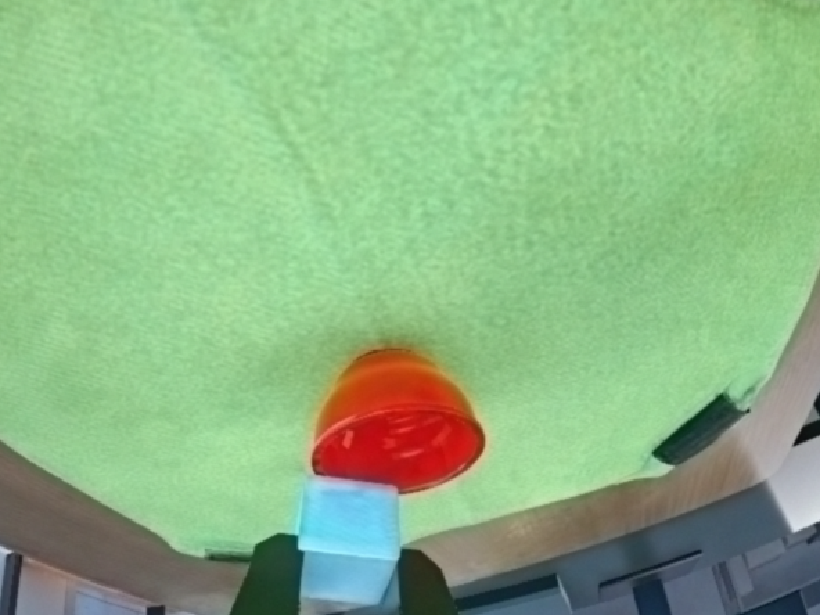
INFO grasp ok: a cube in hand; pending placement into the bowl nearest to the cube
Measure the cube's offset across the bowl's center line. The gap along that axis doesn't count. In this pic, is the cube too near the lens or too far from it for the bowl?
Too far
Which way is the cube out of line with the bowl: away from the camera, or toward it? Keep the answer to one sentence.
It is out of line away from the camera.
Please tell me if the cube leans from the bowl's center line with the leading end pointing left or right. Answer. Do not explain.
Right
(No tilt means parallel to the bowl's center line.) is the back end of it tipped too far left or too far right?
left
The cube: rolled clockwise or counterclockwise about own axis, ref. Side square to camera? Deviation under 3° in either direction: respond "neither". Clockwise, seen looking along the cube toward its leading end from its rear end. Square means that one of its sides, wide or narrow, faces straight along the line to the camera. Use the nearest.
Clockwise
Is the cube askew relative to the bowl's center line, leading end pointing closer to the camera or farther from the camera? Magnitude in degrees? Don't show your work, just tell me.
Farther, 15°
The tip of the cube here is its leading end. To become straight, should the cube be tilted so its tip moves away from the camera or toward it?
It should be tilted so its tip moves toward the camera.
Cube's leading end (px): [344, 505]
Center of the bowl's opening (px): [399, 458]
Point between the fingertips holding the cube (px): [341, 571]
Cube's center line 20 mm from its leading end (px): [342, 568]
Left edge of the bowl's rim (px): [320, 468]
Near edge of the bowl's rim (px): [398, 415]
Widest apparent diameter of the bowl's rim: 158 px
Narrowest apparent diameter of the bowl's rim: 76 px
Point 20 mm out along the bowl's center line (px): [410, 527]
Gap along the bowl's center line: 8.6 mm
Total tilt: 16°
